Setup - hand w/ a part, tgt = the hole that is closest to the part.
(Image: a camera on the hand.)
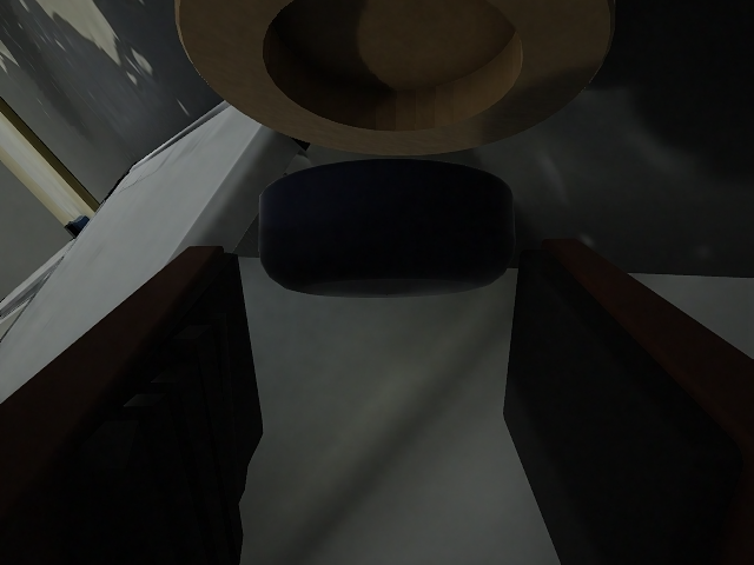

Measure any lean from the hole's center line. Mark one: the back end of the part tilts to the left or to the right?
right
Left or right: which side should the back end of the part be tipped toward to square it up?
Left
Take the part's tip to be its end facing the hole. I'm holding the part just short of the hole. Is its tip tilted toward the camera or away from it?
Toward the camera.
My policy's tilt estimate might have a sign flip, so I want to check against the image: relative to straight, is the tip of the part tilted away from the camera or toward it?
The tip is tilted toward the camera.
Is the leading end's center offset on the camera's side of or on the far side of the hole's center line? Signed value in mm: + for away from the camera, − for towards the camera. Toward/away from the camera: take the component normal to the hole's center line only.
1.9
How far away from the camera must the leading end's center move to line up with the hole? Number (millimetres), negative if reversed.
-1.9
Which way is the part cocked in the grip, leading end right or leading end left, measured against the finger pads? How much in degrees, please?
0 deg
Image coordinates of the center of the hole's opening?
[391, 72]
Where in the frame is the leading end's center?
[385, 200]
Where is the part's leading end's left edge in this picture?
[261, 203]
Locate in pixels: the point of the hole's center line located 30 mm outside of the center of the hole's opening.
[383, 282]
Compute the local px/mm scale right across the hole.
7.1
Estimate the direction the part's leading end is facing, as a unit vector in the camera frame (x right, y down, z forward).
[-0.02, -0.99, 0.12]
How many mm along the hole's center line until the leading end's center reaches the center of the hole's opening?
18.2 mm
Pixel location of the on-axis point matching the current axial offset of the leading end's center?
[386, 196]
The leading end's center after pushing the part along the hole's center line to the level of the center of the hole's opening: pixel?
[390, 79]
